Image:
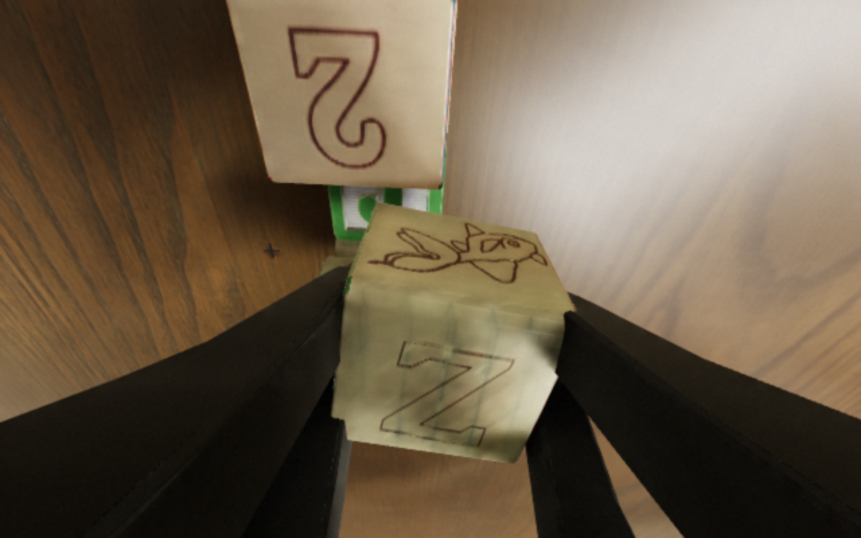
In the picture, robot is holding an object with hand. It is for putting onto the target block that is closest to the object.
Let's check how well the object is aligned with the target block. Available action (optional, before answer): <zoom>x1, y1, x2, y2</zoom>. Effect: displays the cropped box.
<zoom>210, 20, 710, 520</zoom>
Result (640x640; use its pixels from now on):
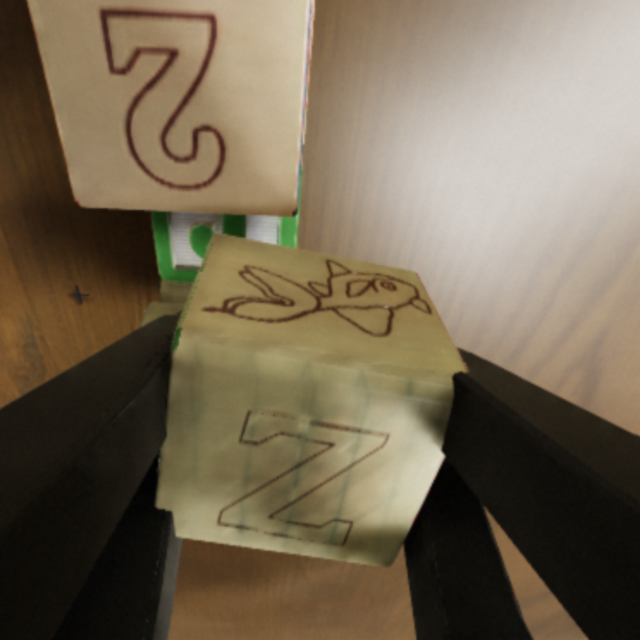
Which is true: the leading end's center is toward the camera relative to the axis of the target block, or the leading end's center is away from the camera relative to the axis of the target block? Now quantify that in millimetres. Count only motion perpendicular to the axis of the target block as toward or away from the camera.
Away, 0.4 mm
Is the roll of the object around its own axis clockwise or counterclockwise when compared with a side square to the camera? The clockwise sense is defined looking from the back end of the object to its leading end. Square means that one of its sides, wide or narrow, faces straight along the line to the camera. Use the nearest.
Clockwise
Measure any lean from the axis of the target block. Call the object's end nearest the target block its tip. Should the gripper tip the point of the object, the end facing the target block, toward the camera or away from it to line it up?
Toward the camera
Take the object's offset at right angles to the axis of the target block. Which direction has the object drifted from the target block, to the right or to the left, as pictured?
It has drifted to the right.
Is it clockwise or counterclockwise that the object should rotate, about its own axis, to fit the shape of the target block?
Counterclockwise
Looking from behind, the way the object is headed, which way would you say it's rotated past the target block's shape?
Clockwise.
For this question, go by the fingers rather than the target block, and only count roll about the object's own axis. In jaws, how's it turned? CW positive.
+9°
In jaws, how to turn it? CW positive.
-9°
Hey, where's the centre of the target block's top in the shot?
(224, 226)
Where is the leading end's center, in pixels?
(295, 333)
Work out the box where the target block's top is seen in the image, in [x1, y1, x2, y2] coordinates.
[140, 149, 304, 289]
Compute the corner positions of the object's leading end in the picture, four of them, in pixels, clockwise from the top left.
(214, 228), (415, 267), (361, 418), (192, 389)
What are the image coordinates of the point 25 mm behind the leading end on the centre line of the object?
(296, 442)
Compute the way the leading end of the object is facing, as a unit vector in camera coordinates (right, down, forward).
[0.02, -0.49, 0.87]
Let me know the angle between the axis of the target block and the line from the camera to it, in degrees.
30°
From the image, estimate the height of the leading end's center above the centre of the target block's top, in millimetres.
30.6 mm
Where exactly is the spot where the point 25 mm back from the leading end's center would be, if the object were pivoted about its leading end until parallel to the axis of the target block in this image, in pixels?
(294, 467)
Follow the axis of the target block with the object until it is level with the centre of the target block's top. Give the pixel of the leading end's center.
(295, 236)
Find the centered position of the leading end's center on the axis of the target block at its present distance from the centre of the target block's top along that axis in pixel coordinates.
(203, 321)
